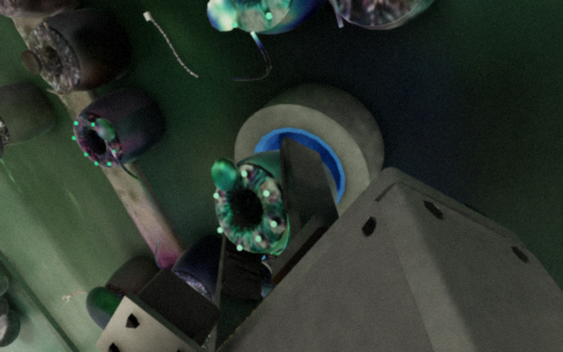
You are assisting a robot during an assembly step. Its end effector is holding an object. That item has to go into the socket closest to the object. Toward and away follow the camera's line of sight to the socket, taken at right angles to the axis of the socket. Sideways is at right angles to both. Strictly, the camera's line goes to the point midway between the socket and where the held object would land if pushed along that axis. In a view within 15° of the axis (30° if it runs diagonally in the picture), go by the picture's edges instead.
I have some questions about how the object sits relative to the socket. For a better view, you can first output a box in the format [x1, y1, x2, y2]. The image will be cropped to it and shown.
[150, 110, 370, 330]
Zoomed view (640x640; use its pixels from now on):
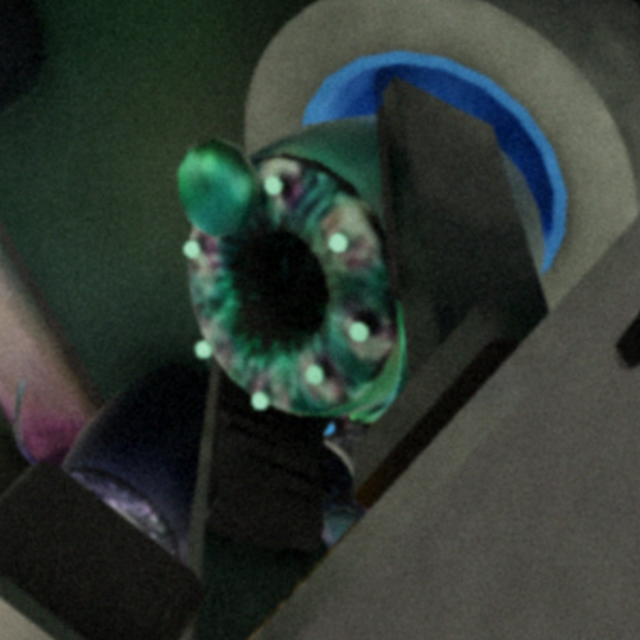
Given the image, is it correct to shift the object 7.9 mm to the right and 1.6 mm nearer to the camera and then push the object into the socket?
Not yet. That move goes the wrong way. Tilt the object's rear end 19.5 degrees to the right and 11.4 degrees further from the camera, pivoting on its leading end. Shift the object 7.9 mm to the left and 1.6 mm nearer to the camera. Then push it straight in.
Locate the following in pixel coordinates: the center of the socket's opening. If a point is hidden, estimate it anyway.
(426, 186)
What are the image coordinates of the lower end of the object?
(435, 239)
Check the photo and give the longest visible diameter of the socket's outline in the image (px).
266 px
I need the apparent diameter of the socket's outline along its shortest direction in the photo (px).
208 px
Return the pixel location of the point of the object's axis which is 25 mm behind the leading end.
(359, 263)
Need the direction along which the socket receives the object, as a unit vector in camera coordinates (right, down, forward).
[0.42, -0.49, 0.76]
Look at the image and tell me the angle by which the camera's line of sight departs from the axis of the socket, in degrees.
38.6 degrees
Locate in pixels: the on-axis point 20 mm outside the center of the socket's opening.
(384, 237)
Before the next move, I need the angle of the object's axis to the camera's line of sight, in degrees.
33.9 degrees
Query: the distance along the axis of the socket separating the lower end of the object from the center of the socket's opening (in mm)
9.6 mm
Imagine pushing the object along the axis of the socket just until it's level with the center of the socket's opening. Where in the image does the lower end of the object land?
(453, 214)
